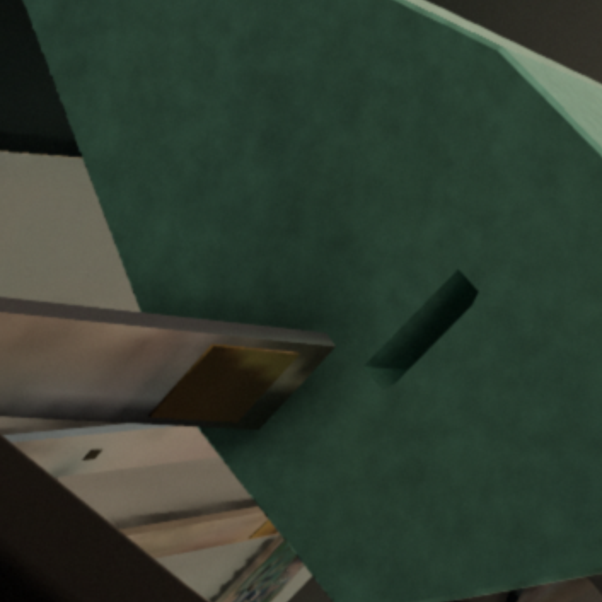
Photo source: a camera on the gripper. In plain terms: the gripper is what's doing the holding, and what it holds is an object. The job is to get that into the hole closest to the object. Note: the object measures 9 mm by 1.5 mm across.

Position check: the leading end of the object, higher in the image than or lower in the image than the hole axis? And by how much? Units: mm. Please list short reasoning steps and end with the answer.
Leading end at (292, 381), hole at (421, 331)
Gap along the axis ≈ 1.8 mm
Pushed straight in, it lands at (303, 382)
Its miss has a component of 59.0 px down in the image
Scale that way ≈ 14.17 px/mm
Offset = 59.0 / 14.17 = 4.2 mm
=> lower, 4.2 mm

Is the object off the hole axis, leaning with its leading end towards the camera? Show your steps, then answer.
If it were straight, the object would be seen about 26° from end-on
It's seen about 37° from end-on
Its back end leans 37 - 26 = 11° away from the camera, so its leading end points towards the camera
=> yes

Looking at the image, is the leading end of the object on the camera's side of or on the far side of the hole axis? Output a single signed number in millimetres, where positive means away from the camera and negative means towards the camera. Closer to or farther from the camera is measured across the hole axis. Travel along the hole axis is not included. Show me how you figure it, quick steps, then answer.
Leading end at (292, 381), hole at (421, 331)
Gap along the axis ≈ 1.8 mm
Pushed straight in, it lands at (303, 382)
Its miss has a component of 116.0 px away from the camera
Scale that way ≈ 12.88 px/mm
Offset = 116.0 / 12.88 = 9.0 mm
=> 9.0

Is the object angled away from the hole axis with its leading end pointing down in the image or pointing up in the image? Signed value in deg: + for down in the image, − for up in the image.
1
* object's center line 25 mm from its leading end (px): (52, 362)
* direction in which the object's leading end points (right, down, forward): [0.68, 0.18, 0.72]
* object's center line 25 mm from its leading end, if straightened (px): (113, 374)
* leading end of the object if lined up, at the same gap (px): (411, 330)
